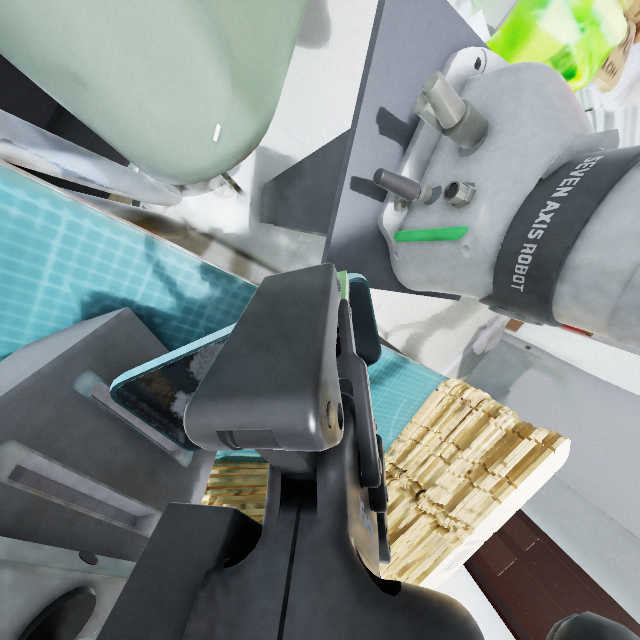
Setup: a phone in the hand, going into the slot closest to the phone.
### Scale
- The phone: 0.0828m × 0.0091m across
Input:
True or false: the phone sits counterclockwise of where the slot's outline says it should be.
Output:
True.

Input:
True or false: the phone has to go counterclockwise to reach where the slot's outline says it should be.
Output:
False.

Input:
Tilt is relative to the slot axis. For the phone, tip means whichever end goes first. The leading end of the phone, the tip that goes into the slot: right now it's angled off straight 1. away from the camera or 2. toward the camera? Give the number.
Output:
2

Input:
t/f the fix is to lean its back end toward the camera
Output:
true

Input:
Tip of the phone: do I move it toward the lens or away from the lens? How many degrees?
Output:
Away from the lens, 9.2°

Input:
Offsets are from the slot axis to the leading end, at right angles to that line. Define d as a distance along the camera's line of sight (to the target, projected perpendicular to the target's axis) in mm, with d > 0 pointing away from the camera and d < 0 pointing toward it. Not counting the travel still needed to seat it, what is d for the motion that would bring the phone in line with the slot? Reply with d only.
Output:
3.7

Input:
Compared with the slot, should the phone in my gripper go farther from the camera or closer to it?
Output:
It should go farther from the camera.

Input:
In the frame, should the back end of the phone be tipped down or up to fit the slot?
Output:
down

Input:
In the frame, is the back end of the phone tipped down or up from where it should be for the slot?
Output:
up

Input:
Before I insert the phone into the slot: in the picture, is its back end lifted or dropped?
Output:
Lifted
